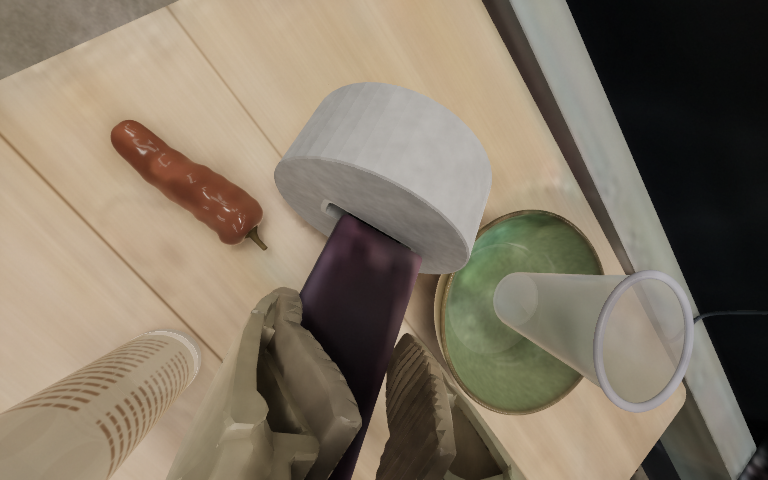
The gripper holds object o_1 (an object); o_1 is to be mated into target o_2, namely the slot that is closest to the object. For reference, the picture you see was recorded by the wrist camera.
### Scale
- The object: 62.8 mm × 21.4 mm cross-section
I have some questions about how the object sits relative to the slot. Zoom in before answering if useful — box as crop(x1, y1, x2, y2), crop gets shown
crop(290, 190, 500, 400)
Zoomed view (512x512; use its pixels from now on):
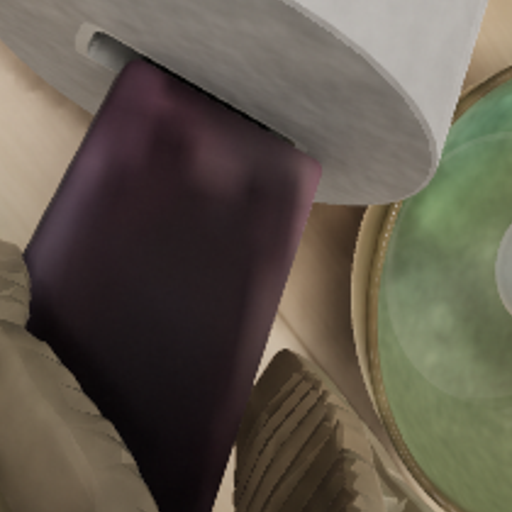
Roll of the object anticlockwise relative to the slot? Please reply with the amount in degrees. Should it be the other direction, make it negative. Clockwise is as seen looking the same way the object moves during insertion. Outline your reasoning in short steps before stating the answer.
Across its leading end, its midline runs from (126, 65) to (308, 168)
Matched to the slot, that would run from (126, 65) to (308, 168)
So it's rolled about 0°
Answer: 0
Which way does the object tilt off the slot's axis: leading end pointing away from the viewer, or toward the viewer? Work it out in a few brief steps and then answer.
If it were straight, the object would be seen about 70° from end-on
It's seen about 65° from end-on
Its rear end leans 70 - 65 = 5° toward the viewer, so its leading end points away from the viewer
Answer: away
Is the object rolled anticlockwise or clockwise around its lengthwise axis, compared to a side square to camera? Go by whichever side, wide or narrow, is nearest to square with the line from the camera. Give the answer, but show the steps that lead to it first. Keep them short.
Across its leading end, its midline runs from (126, 65) to (308, 168)
Square to the camera, that would run from (122, 77) to (320, 161)
So it's rolled about 16° clockwise
Answer: clockwise
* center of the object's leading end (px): (221, 119)
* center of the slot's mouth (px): (190, 98)
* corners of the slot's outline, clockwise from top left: (96, 27), (300, 144), (265, 155), (82, 53)
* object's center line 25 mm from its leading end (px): (188, 197)
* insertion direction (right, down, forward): [0.39, -0.86, 0.34]
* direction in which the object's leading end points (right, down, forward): [0.35, -0.84, 0.42]
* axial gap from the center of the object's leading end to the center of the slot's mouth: 1.7 mm
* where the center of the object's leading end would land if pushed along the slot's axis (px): (223, 113)
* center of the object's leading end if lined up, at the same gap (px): (187, 103)
